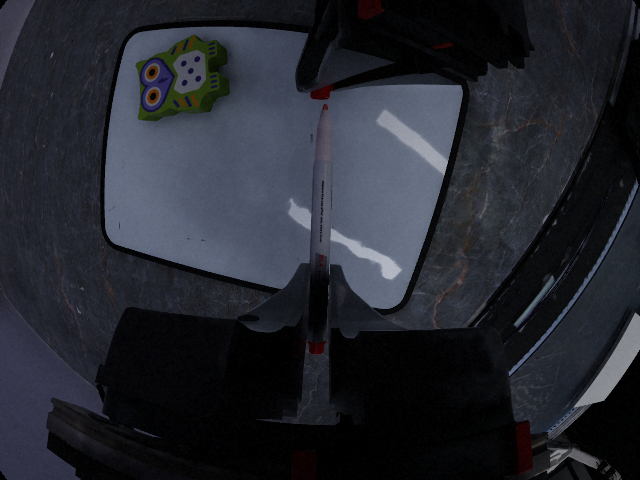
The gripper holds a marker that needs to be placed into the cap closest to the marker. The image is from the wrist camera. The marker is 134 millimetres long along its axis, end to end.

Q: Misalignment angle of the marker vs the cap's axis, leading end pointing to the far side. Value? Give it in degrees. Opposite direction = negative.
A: 15

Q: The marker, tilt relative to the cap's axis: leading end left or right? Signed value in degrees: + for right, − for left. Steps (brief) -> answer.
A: Leading end at (325, 104)
50 mm back along its center line: (322, 196)
If it were straight, that would be at (322, 195)
The difference has a component of 0.6 px left
At about 1.91 px/mm, that's 0.6 / 1.91 = 0.3 mm
Its back end leans asin(0.3 / 50) = 0° that way
So: 0

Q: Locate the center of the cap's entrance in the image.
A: (320, 98)

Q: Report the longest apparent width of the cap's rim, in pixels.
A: 16 px

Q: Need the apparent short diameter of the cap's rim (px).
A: 3 px

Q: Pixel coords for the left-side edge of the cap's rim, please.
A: (311, 98)

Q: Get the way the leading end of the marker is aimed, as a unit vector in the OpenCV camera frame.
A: [0.04, -1.00, -0.08]

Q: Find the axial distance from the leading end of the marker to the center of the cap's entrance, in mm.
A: 3.8 mm

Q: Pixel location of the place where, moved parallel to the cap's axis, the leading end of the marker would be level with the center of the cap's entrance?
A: (325, 97)
